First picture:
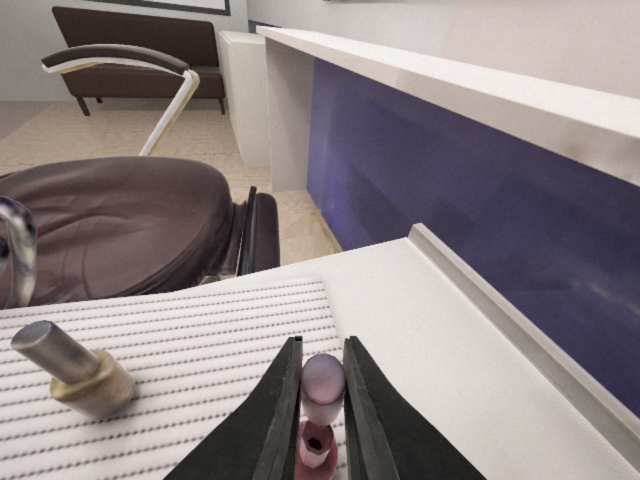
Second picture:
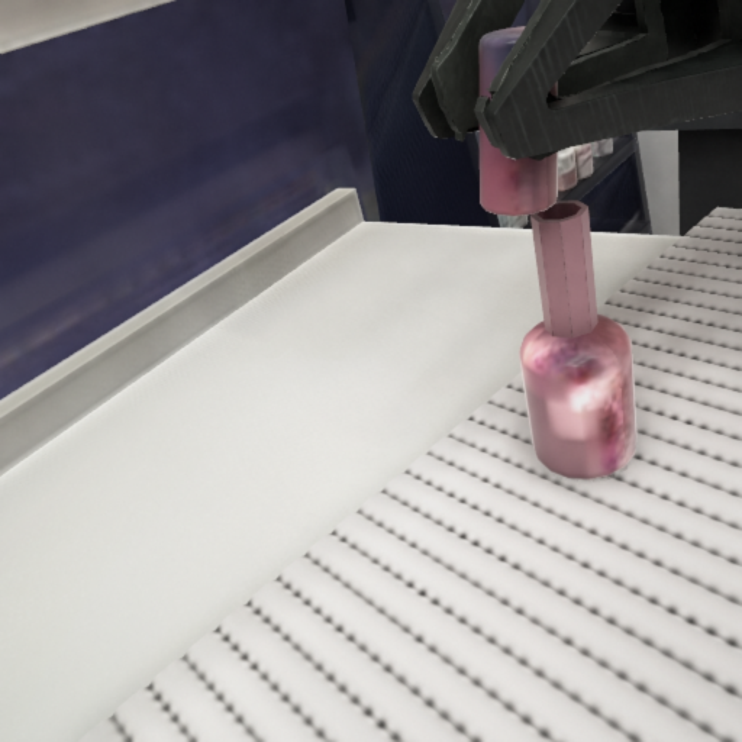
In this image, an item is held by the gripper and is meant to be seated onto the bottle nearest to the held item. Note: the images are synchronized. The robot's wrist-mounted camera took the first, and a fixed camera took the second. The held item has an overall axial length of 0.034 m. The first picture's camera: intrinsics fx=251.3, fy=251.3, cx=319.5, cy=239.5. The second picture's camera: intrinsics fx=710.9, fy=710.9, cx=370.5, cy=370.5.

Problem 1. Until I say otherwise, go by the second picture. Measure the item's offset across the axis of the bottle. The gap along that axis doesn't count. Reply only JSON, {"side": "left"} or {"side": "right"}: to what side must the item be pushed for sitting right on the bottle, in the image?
{"side": "right"}
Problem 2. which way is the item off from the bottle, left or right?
left
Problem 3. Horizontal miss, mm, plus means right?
-8.3 mm
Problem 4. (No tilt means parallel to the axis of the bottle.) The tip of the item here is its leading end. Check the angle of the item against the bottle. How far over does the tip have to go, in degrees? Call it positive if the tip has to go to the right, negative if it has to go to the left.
+7°
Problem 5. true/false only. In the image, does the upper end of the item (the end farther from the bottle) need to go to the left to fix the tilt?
true
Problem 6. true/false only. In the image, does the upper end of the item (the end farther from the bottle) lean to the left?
false
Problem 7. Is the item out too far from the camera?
No
